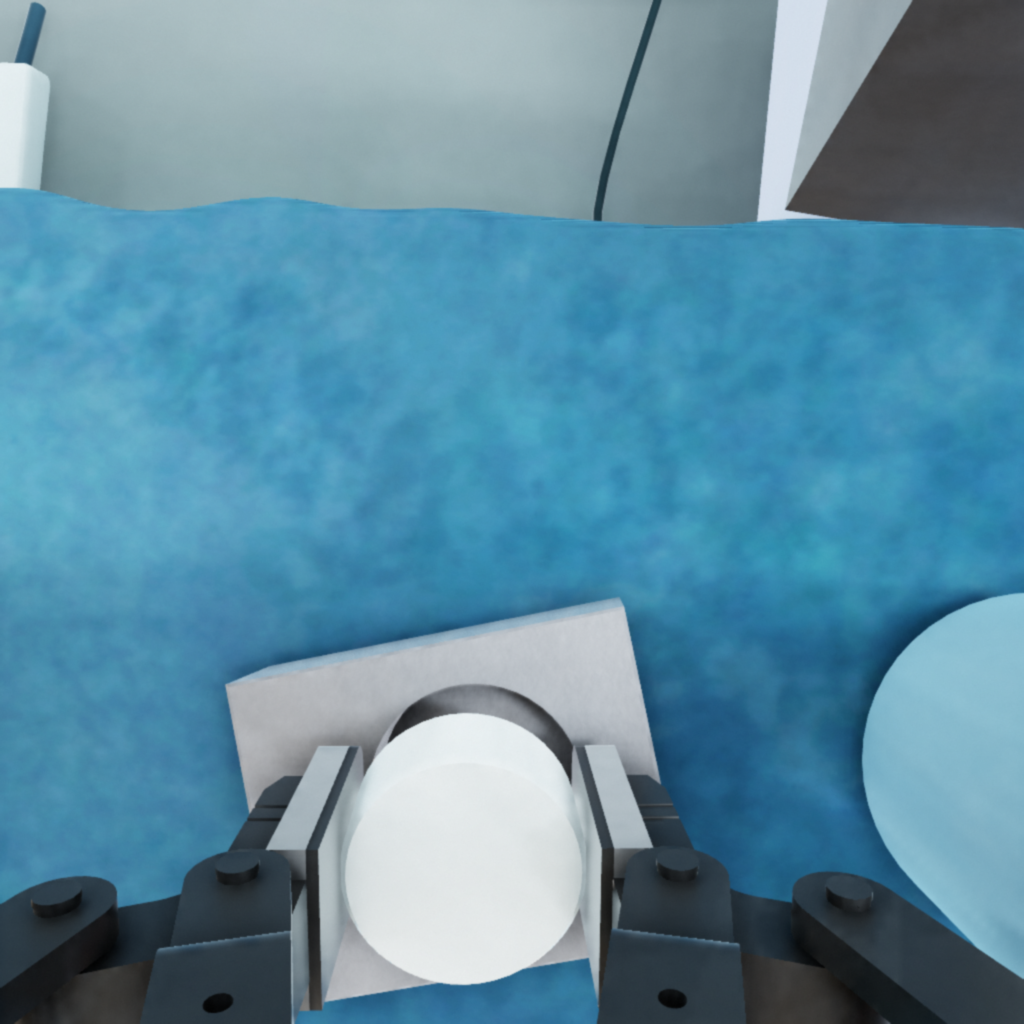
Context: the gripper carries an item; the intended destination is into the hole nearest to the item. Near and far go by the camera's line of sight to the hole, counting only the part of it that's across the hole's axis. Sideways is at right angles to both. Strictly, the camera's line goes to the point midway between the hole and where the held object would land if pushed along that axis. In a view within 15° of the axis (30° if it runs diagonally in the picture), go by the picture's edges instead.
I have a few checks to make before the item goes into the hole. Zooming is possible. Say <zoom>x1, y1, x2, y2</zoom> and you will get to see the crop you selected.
<zoom>220, 520, 700, 1000</zoom>
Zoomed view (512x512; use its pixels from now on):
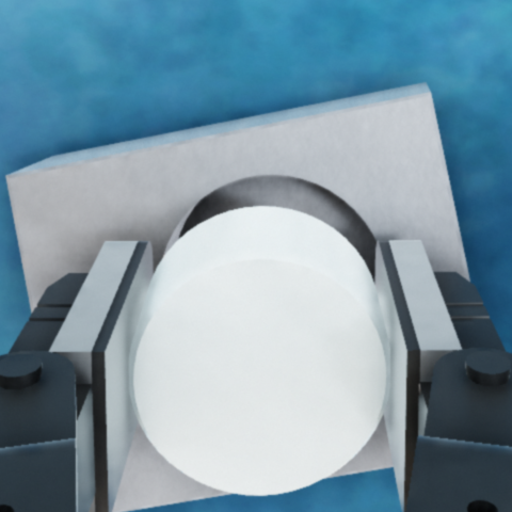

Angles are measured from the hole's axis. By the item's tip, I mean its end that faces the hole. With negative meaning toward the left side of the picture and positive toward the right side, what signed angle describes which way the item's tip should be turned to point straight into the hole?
+10°

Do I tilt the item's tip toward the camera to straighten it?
No.

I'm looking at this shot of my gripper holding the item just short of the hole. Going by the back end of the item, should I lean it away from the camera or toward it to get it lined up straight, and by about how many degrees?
Toward the camera, 6°

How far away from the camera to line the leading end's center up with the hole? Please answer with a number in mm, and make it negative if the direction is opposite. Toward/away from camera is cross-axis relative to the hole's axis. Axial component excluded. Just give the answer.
-0.5

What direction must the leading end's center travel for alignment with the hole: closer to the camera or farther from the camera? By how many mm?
closer, 0.5 mm
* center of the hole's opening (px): [272, 291]
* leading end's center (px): [262, 319]
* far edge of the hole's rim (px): [227, 398]
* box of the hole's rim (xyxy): [159, 175, 388, 408]
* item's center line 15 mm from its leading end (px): [261, 371]
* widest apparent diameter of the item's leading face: 236 px
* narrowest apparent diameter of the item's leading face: 221 px
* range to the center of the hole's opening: 16.6 cm
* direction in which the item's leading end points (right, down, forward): [-0.04, -0.13, 0.99]
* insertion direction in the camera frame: [0.08, 0.03, 1.00]
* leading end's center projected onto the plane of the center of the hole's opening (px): [272, 294]
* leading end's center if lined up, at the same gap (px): [262, 315]
